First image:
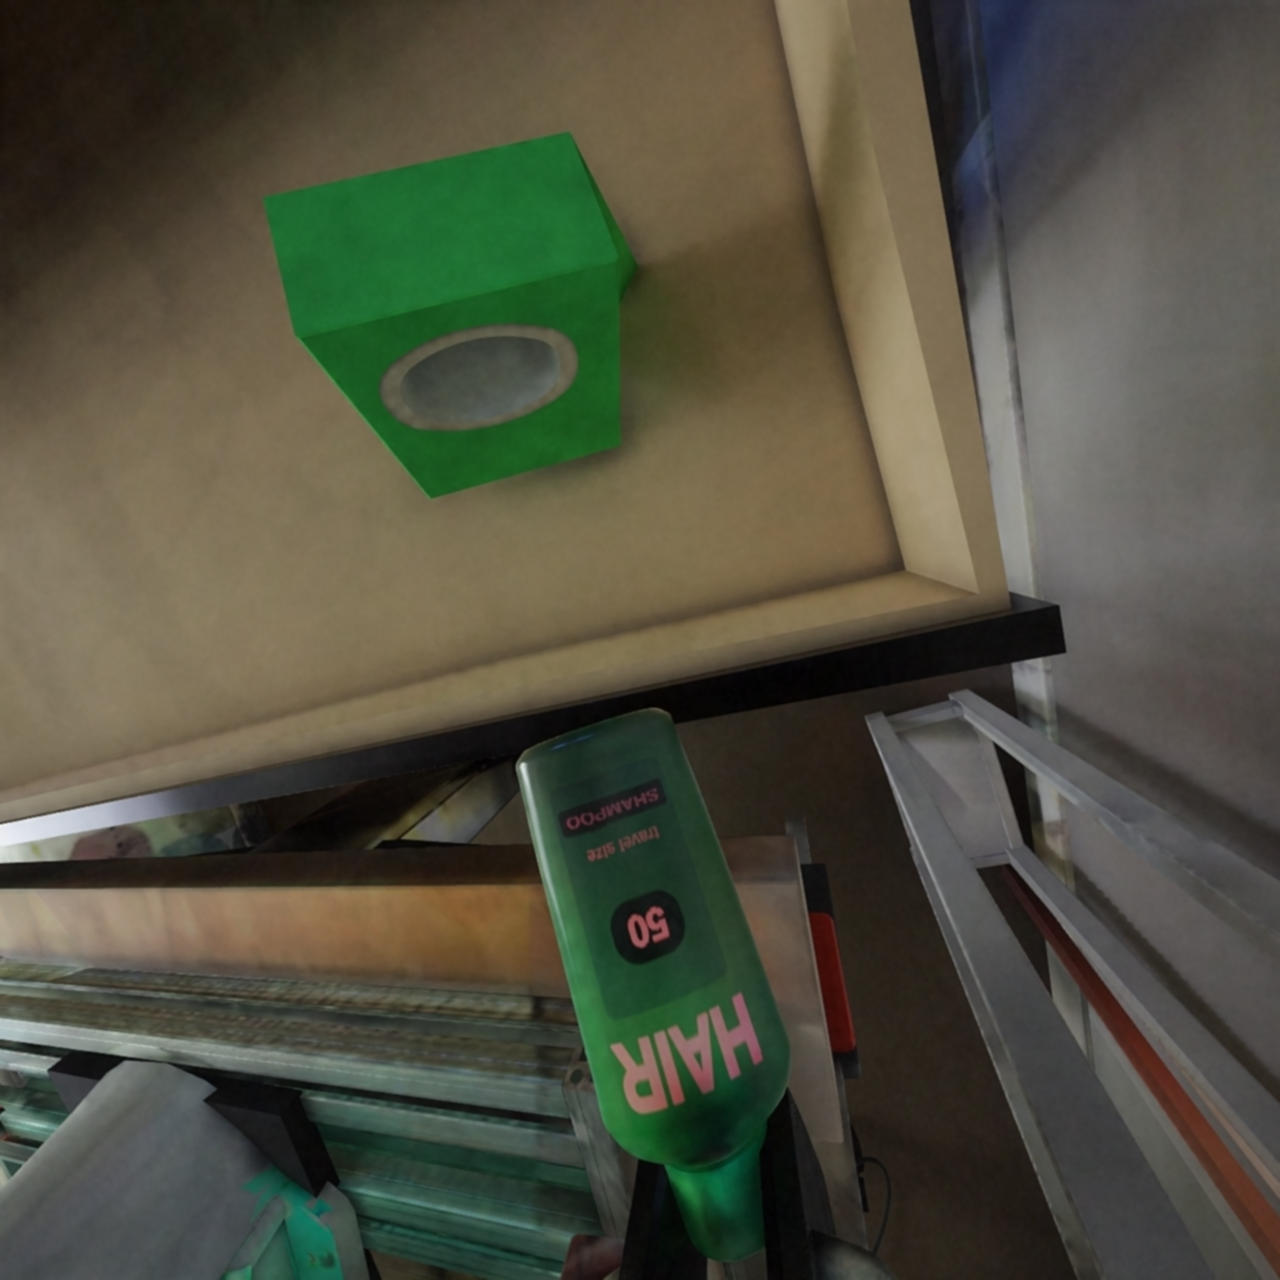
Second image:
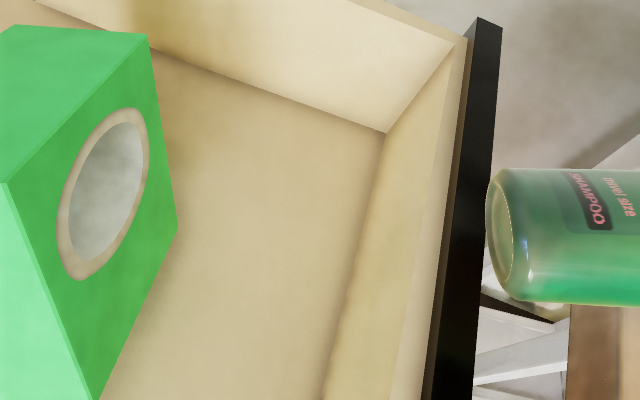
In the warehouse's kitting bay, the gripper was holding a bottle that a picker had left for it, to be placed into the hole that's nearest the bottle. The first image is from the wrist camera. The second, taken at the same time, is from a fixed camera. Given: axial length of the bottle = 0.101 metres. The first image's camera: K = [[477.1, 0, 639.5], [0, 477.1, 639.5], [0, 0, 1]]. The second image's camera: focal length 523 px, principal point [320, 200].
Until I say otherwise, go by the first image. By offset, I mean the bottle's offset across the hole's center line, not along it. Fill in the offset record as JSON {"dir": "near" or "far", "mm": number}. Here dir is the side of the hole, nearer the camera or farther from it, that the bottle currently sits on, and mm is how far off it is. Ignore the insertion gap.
{"dir": "far", "mm": 3}

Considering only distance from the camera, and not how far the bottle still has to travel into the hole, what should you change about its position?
Move it closer to the camera

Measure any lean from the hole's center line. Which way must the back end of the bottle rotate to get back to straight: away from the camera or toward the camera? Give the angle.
Away from the camera, 4°

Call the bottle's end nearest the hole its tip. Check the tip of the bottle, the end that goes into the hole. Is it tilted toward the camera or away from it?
Away from it
